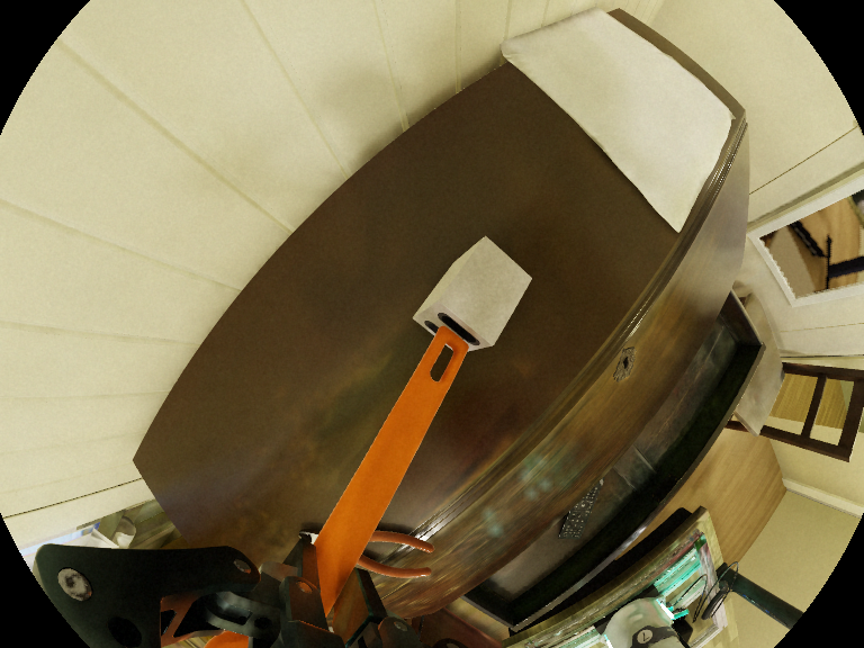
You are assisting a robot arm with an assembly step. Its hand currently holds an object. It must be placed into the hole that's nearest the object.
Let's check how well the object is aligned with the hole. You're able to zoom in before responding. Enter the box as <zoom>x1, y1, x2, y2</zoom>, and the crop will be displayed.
<zoom>330, 310, 490, 470</zoom>
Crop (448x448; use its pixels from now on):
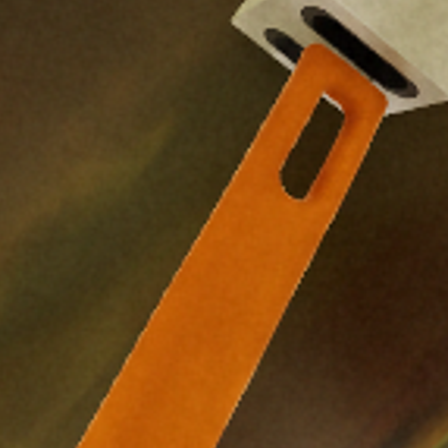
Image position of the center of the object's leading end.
[350, 71]
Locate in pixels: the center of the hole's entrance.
[359, 53]
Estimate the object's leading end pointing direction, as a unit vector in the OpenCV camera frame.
[0.40, -0.67, 0.63]
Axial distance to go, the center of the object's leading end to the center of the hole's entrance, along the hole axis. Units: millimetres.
4 mm
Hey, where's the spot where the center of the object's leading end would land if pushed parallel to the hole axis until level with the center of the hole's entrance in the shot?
[361, 54]
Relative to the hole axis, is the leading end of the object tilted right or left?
left
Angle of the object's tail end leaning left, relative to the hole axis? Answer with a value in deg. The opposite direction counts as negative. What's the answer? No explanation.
-4.9
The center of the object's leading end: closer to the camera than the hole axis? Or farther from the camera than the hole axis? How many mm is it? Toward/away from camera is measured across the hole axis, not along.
0 mm
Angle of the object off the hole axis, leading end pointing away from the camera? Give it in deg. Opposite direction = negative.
+18.6
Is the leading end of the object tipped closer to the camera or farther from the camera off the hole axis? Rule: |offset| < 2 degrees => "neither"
farther
